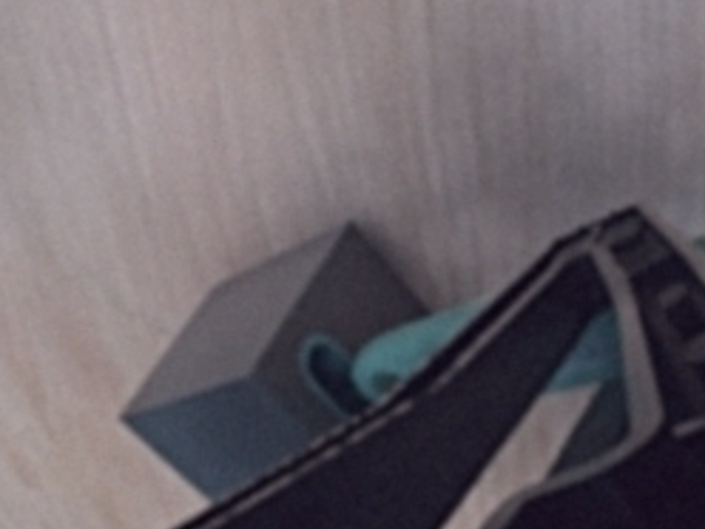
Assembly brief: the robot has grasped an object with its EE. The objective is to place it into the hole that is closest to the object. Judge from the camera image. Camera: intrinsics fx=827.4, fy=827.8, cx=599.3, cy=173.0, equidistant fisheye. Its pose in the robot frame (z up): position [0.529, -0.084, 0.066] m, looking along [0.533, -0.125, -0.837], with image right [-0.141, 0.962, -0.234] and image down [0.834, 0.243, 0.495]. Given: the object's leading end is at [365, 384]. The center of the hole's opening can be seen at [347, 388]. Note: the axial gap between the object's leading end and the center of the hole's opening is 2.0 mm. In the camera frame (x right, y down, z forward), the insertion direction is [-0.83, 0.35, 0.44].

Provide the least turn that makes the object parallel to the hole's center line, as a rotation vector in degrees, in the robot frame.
[-1, -1, 1]
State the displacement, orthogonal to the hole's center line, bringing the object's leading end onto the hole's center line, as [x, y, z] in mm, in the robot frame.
[-1.1, -0.9, 1.8]
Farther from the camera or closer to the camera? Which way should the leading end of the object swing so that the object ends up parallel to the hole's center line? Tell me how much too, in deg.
1° closer
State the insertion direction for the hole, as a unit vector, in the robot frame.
[0.64, -0.77, 0.00]
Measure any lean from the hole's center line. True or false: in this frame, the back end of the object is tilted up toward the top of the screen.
False
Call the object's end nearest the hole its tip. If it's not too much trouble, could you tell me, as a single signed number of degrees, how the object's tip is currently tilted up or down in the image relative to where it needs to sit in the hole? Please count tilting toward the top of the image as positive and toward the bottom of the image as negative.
+2°
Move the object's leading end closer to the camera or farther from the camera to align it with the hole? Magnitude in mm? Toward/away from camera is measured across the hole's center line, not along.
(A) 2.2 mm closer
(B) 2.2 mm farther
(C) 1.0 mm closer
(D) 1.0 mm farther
A
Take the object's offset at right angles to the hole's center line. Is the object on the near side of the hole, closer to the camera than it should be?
No
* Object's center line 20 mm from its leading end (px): [458, 361]
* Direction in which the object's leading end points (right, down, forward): [-0.83, 0.32, 0.45]
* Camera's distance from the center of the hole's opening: 13.3 cm
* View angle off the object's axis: 43°
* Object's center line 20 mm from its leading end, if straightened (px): [458, 357]
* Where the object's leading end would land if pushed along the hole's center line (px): [357, 387]
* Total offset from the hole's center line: 2.3 mm
